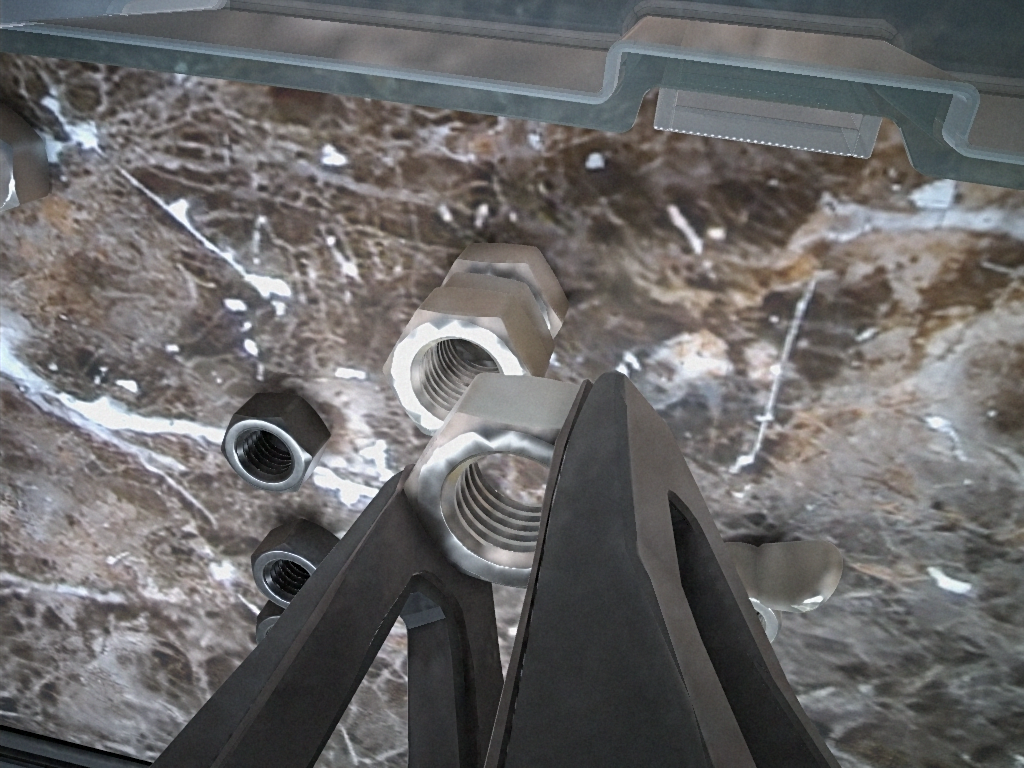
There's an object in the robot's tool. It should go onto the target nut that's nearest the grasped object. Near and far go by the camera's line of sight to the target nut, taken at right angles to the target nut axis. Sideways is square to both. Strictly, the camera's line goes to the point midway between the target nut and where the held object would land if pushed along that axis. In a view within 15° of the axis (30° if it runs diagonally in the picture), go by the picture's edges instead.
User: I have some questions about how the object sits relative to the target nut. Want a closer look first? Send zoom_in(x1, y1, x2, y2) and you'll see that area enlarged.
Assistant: zoom_in(290, 170, 880, 760)
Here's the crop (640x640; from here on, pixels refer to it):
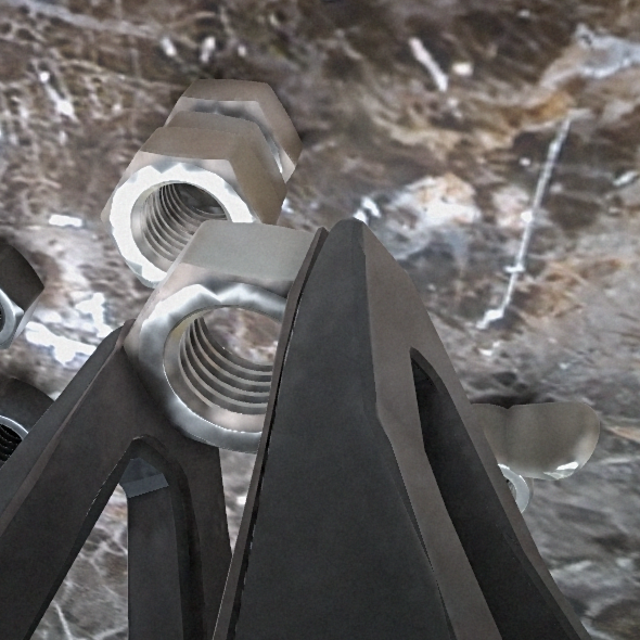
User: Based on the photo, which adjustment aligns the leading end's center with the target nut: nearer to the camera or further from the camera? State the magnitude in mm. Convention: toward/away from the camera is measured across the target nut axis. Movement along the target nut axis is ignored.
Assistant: Further, 10 mm
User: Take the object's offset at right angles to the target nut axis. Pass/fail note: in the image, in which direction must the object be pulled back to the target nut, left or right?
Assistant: Left
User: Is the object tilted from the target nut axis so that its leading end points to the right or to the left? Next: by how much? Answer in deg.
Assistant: 0 degrees
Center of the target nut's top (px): [181, 230]
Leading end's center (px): [260, 308]
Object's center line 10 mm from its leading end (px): [242, 358]
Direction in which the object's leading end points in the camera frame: [0.22, -0.46, 0.86]
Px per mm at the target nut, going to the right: 6.6
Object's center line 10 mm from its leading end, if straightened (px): [243, 358]
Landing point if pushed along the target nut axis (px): [292, 218]
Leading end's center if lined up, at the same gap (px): [129, 318]
